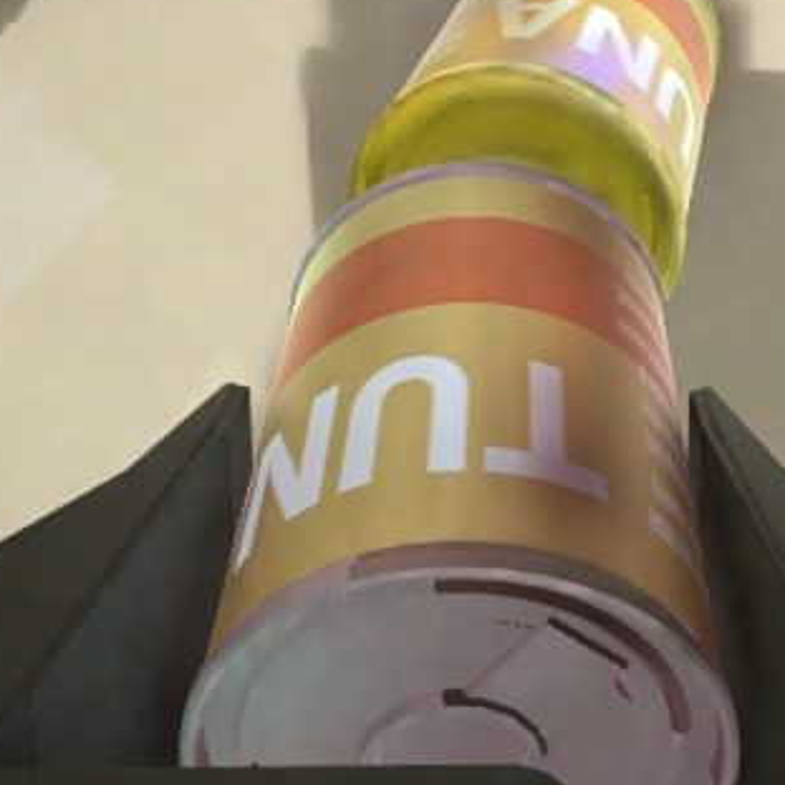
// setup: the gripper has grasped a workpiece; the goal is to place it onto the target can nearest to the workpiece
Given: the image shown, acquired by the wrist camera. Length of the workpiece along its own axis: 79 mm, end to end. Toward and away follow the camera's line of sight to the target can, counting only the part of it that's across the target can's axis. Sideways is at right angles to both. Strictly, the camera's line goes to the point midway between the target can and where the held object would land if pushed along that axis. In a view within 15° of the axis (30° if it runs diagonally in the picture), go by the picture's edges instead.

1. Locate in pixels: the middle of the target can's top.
(513, 229)
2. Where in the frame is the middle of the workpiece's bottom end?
(479, 327)
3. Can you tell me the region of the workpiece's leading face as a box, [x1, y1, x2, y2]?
[291, 159, 666, 471]
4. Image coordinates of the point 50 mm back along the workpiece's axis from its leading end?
(471, 571)
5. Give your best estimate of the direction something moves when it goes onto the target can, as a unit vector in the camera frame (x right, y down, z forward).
[0.17, -0.54, 0.82]
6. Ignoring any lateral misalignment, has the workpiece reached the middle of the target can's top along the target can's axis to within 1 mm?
No
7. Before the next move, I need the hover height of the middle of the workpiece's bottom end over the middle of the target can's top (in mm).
24 mm
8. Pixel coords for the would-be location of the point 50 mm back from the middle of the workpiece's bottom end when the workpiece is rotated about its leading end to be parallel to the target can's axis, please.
(380, 559)
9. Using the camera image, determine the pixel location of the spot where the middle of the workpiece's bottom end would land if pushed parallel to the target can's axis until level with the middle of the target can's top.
(513, 248)
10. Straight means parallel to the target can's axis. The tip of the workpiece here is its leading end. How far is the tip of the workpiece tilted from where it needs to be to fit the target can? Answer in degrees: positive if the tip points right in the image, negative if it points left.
-11°
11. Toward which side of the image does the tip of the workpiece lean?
Left
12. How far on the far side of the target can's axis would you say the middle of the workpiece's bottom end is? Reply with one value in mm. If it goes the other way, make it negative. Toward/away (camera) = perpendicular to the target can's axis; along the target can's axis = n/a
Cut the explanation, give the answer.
3
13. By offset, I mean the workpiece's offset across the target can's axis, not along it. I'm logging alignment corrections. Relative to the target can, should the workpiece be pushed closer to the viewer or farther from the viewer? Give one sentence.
It should be pushed closer to the viewer.
